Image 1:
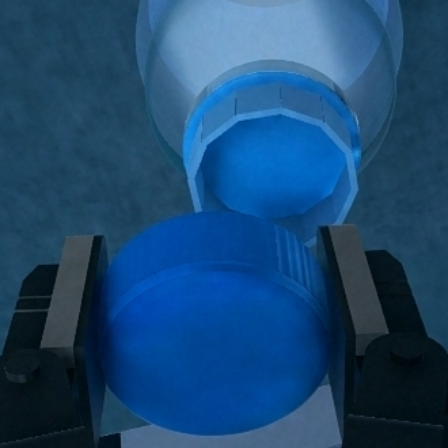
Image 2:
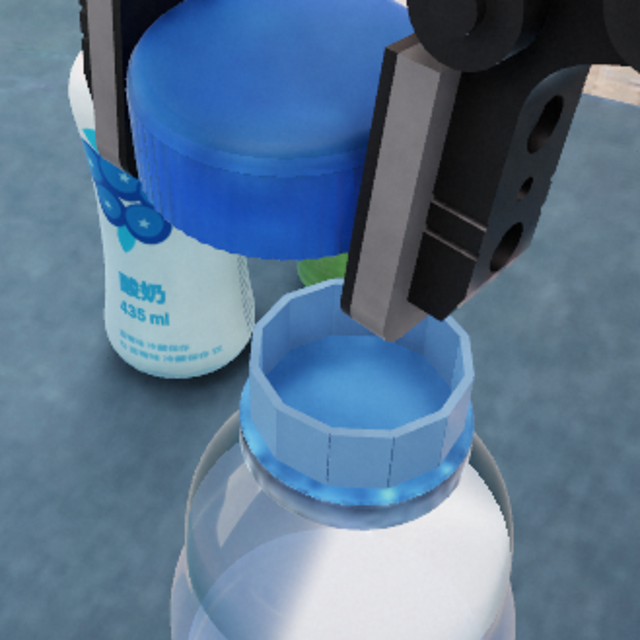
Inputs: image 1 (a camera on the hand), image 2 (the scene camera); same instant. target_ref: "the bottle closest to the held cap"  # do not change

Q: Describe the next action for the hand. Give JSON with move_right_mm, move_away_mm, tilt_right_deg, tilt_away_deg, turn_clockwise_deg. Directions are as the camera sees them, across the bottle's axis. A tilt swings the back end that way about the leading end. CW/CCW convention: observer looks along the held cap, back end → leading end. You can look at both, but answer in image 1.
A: {"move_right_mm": 11.2, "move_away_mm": -4.7, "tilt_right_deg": -3, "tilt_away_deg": -5, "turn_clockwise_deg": 0}
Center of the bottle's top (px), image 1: x=272, y=184
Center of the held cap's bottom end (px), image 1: x=213, y=299
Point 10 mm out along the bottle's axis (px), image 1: x=274, y=210
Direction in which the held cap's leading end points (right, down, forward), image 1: [-0.04, -0.58, 0.81]
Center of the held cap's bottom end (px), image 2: x=289, y=154
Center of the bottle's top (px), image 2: x=361, y=351
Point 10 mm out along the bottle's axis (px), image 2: x=365, y=302
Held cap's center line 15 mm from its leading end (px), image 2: x=288, y=56
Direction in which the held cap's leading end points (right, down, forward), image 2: [0.02, 0.67, 0.74]
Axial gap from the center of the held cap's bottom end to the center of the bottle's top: 33 mm
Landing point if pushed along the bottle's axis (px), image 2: x=286, y=330
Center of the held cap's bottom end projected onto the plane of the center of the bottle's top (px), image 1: x=217, y=204
